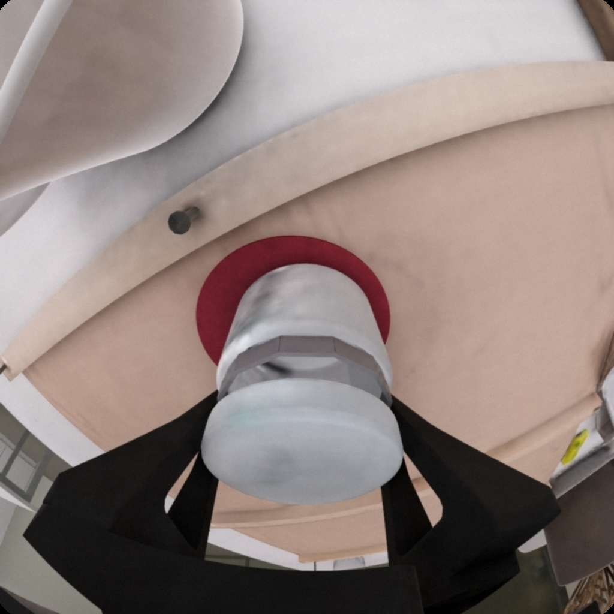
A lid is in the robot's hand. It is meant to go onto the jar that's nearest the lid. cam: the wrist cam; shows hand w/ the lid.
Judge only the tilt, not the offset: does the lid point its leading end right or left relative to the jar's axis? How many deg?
1° right
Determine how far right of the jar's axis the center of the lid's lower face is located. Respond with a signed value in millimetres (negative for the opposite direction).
-0.8
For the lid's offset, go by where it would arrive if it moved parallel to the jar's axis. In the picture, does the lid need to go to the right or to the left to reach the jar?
It needs to go to the right.
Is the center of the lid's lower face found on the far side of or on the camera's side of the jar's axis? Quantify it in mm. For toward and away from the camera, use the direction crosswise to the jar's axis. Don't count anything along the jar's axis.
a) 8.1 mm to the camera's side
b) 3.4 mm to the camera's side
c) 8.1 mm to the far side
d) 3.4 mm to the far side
c
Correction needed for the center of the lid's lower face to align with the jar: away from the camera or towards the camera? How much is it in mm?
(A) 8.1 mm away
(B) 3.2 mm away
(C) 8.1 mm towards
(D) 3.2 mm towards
C
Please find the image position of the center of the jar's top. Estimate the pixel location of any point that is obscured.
(304, 416)
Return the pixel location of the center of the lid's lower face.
(302, 443)
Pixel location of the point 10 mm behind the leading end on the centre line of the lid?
(301, 470)
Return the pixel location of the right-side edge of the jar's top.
(390, 413)
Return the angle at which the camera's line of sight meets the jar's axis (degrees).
53
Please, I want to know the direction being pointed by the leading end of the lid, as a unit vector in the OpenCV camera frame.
[0.01, -0.52, 0.85]
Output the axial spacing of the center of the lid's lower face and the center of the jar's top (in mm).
4.9
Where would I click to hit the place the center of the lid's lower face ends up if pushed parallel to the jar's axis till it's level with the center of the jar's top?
(302, 431)
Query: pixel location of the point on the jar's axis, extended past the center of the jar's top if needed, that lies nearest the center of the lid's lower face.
(305, 429)
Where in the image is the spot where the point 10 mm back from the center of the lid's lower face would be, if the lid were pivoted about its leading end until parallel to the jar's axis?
(302, 470)
